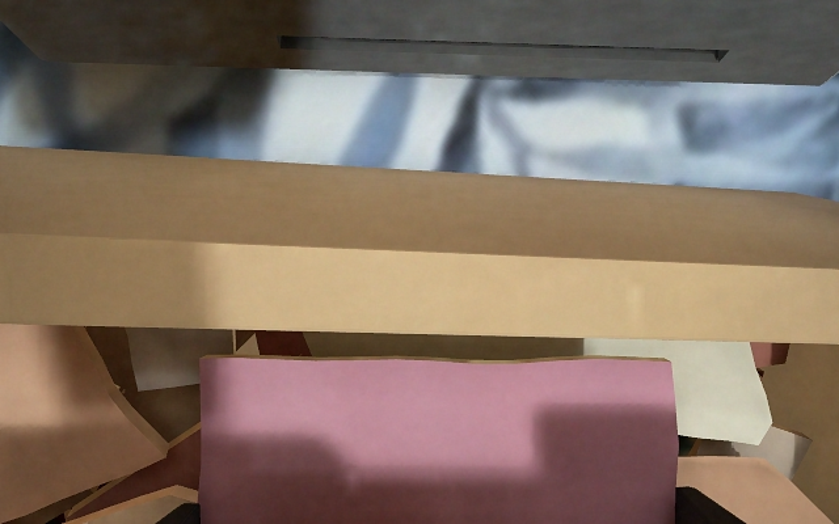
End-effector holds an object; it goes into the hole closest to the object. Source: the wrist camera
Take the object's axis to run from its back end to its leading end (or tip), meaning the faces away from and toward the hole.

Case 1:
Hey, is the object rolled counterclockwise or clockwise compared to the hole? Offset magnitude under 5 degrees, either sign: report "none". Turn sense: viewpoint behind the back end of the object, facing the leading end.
none

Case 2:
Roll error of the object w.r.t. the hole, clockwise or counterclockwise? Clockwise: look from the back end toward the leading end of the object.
counterclockwise

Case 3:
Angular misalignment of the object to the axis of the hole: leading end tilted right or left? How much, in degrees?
left, 1 degree

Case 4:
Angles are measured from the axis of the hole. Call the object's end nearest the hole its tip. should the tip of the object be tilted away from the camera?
yes

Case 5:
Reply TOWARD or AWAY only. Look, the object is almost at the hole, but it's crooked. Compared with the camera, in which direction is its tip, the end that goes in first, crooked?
TOWARD

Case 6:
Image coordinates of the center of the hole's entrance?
[501, 49]

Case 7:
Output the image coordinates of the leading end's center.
[433, 355]

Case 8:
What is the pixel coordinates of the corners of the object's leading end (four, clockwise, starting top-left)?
[199, 357], [207, 354], [664, 353], [672, 357]

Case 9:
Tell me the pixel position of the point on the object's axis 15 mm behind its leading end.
[434, 457]

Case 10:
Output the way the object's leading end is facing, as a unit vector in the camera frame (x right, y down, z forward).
[-0.01, -1.00, -0.03]

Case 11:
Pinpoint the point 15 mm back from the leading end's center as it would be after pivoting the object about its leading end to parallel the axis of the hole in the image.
[431, 461]

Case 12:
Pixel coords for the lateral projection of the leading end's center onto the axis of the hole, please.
[501, 356]

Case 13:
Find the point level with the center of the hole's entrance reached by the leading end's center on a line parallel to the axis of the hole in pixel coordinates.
[440, 54]
